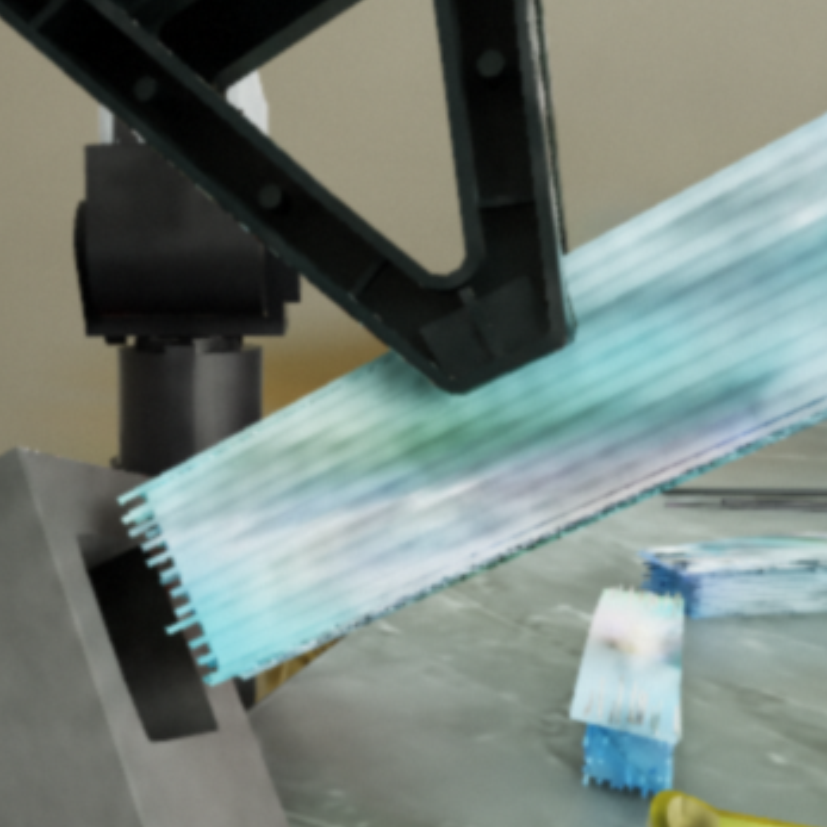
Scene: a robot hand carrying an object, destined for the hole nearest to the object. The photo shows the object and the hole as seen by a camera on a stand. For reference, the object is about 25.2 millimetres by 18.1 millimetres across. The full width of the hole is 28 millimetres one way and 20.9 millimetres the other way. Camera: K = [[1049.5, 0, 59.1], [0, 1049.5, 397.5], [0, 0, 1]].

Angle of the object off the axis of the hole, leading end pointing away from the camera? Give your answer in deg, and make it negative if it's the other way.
-1
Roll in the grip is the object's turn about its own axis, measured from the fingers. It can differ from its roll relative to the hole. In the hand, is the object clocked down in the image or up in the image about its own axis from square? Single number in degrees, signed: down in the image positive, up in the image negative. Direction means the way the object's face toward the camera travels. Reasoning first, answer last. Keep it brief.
Across its leading end, its midline runs from (142, 505) to (218, 685)
Square in the fingers, that would run from (137, 505) to (223, 683)
So it's rolled about 8° up in the image
Answer: -8
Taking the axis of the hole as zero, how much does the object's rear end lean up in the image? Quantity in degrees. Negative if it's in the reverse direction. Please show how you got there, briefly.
Leading end at (179, 592)
50 mm back along its center line: (551, 410)
If it were straight, that would be at (554, 416)
The difference has a component of 6.7 px up in the image
At about 9.27 px/mm, that's 6.7 / 9.27 = 0.7 mm
Its rear end leans asin(0.7 / 50) = 1° that way, so its leading end points down in the image
Answer: 1
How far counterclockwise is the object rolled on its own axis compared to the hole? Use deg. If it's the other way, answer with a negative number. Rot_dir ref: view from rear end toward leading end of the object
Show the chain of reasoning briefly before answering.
Across its leading end, its midline runs from (142, 505) to (218, 685)
Matched to the hole, that would run from (144, 505) to (216, 686)
So it's rolled about 2° counterclockwise
Answer: 2
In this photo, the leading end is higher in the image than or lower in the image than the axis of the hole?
higher
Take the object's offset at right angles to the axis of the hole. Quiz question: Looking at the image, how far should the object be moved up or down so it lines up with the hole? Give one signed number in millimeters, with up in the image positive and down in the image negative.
-3.0 mm
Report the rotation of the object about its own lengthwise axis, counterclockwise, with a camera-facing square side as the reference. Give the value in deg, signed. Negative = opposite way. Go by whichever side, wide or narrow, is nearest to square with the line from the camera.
-10
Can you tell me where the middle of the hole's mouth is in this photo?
(148, 633)
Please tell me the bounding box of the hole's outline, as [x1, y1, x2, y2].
[72, 532, 219, 746]
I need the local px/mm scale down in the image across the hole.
7.7
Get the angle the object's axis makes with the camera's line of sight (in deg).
67°
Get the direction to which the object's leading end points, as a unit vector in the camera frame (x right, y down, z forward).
[-0.78, 0.48, 0.40]
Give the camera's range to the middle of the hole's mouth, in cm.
14.4 cm
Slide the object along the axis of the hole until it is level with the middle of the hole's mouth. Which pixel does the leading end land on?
(134, 613)
